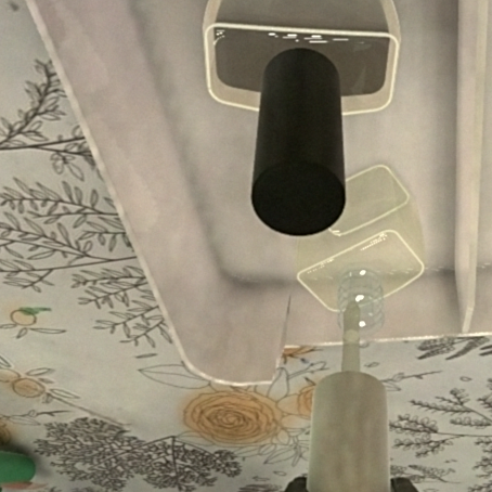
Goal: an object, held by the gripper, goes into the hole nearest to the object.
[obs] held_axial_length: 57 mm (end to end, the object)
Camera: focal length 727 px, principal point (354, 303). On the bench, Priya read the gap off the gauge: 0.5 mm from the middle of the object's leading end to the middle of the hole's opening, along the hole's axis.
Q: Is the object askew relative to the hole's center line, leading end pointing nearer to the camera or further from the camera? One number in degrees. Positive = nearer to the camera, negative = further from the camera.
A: -4
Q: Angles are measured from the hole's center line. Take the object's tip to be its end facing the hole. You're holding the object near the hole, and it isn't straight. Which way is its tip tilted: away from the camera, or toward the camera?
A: away
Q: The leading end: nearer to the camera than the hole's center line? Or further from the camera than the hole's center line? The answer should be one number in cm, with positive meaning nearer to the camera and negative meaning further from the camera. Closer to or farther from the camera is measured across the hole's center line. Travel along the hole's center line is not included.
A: 0.7
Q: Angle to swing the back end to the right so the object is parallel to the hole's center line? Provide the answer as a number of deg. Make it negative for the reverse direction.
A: 1
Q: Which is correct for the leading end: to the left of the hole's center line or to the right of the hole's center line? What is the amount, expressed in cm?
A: left, 0.2 cm
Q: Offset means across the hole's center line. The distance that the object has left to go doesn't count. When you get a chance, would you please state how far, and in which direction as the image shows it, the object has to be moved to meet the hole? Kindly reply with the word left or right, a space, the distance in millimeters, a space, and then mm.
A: right 2 mm
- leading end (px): (351, 304)
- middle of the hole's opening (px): (361, 323)
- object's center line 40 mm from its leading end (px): (349, 447)
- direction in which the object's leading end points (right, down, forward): [0.01, -0.69, 0.73]
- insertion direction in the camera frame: [-0.01, -0.74, 0.67]
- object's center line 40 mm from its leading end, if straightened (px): (352, 455)
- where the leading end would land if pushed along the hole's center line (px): (351, 303)
